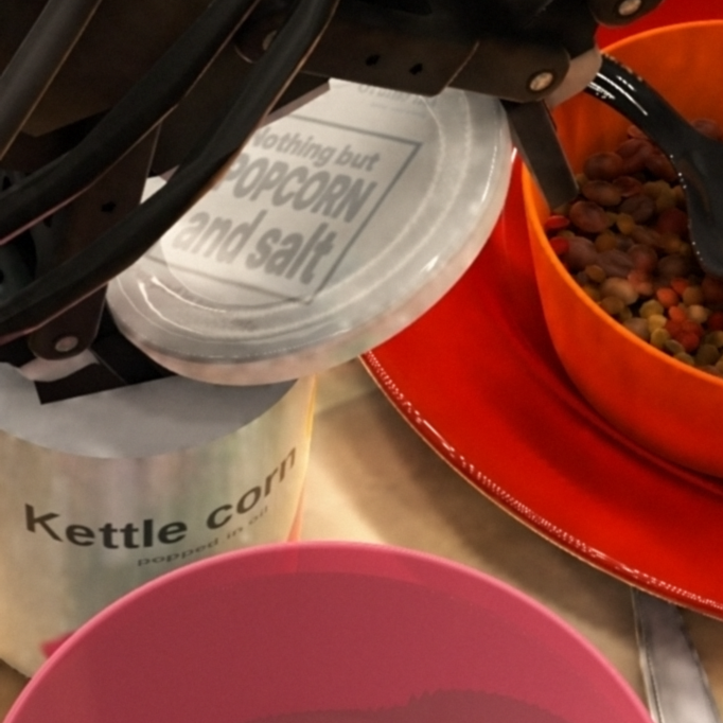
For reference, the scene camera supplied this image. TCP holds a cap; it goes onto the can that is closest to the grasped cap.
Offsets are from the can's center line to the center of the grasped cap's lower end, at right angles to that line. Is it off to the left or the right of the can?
right

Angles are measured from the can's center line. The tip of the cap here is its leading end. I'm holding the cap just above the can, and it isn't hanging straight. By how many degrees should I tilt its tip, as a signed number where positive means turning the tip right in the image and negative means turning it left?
-27°
